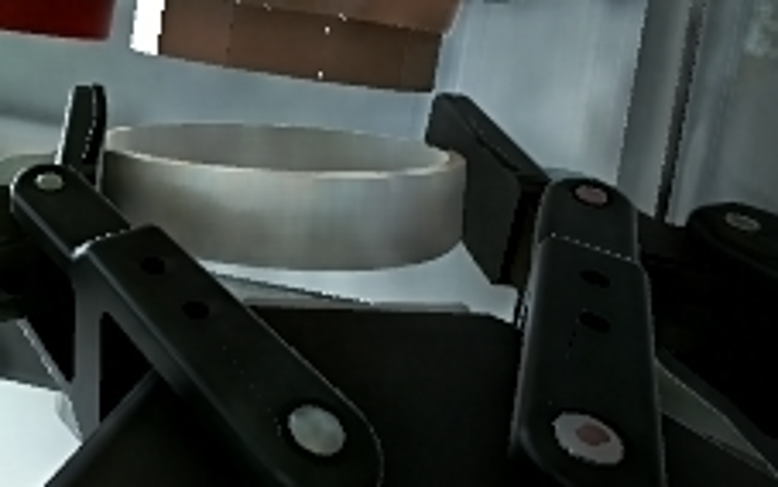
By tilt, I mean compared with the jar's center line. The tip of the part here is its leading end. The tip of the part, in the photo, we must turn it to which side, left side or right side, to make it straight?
right
